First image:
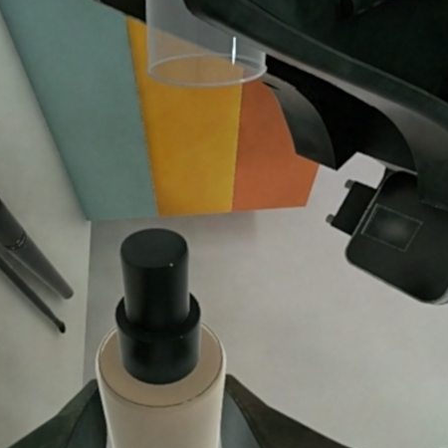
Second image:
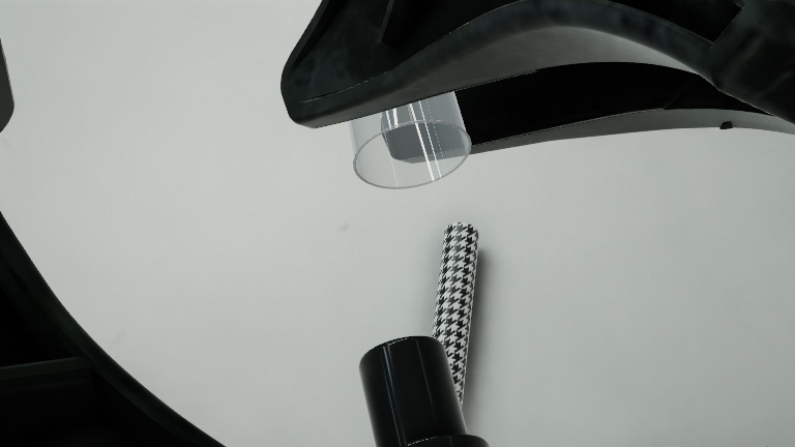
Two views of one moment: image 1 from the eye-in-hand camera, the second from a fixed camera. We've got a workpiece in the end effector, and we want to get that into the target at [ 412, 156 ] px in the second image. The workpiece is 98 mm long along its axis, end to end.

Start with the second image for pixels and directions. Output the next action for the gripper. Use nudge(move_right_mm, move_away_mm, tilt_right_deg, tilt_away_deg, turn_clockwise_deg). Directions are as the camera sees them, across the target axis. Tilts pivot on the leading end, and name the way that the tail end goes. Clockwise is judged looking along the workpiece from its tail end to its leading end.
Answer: nudge(10.2, -10.1, -2, 0, 0)
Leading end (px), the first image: (153, 244)
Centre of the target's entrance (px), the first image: (205, 69)
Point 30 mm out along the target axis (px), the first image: (202, 208)
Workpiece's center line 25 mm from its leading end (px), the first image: (158, 322)
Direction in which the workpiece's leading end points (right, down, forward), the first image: [-0.03, -0.74, -0.67]
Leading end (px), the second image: (400, 353)
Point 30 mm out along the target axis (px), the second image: (446, 297)
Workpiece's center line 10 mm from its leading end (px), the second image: (412, 403)
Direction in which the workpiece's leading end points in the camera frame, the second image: [-0.22, -0.85, 0.48]
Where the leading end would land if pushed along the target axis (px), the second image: (366, 195)
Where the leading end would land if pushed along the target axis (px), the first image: (143, 84)
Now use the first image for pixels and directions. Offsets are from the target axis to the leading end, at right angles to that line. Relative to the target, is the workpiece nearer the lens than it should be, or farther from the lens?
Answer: Nearer
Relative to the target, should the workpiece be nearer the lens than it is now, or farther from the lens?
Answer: Farther
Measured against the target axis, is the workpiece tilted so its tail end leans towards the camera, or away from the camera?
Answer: Away
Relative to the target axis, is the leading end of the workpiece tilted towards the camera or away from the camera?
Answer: Towards
